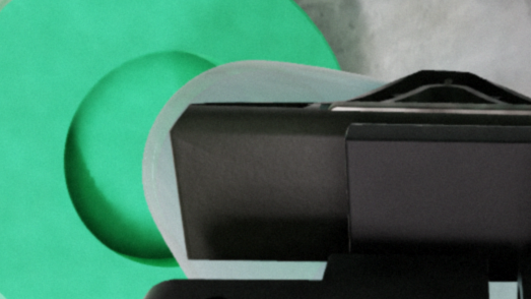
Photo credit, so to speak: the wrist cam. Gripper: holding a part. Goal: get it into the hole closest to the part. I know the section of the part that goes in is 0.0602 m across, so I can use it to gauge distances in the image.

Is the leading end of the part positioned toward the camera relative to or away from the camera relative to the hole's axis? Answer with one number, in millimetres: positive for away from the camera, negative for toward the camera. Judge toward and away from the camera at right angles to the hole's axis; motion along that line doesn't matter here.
+8
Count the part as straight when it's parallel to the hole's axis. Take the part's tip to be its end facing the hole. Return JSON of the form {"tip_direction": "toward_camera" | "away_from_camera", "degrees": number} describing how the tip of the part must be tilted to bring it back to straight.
{"tip_direction": "away_from_camera", "degrees": 5}
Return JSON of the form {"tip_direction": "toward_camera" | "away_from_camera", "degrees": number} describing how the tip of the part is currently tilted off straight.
{"tip_direction": "toward_camera", "degrees": 5}
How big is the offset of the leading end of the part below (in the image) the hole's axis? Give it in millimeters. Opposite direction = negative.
-5
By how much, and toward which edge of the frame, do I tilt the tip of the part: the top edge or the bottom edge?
9° toward the bottom edge
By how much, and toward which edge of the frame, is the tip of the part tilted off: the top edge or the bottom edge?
9° toward the top edge
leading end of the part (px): [242, 160]
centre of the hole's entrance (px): [179, 160]
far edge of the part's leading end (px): [323, 186]
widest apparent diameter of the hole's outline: 219 px
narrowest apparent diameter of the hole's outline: 212 px
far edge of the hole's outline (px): [273, 190]
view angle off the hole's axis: 23°
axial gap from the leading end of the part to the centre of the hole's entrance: 20 mm
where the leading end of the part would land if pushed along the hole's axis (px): [211, 151]
